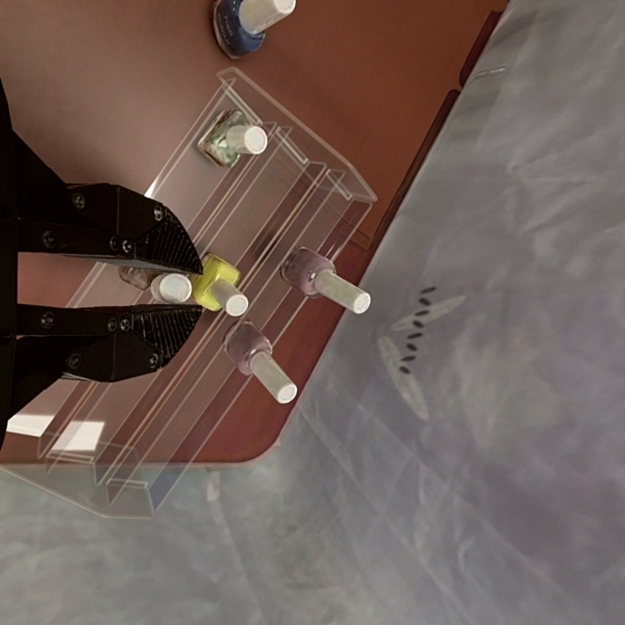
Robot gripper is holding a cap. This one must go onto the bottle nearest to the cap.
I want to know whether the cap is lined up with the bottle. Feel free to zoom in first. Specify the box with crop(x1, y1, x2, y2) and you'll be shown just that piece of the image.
crop(90, 230, 210, 350)
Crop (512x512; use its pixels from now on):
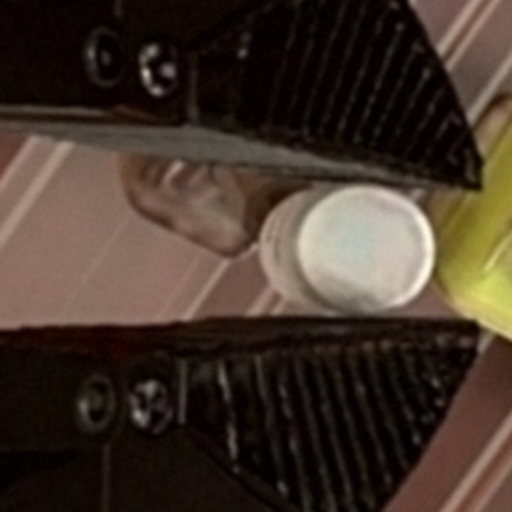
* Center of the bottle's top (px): (286, 217)
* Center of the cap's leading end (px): (325, 249)
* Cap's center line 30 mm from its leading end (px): (365, 249)
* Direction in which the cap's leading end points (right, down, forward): [-0.52, -0.06, 0.85]
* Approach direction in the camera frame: [-0.54, -0.39, 0.75]
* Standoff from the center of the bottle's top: 23.6 mm
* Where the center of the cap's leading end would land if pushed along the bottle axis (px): (289, 195)
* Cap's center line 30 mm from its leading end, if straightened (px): (381, 335)

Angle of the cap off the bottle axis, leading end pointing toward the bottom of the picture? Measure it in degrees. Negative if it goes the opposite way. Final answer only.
+20

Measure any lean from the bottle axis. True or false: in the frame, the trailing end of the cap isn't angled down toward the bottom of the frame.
True

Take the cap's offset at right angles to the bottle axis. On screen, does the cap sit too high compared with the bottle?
Yes

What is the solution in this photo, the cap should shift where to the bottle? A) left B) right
A

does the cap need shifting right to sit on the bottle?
no
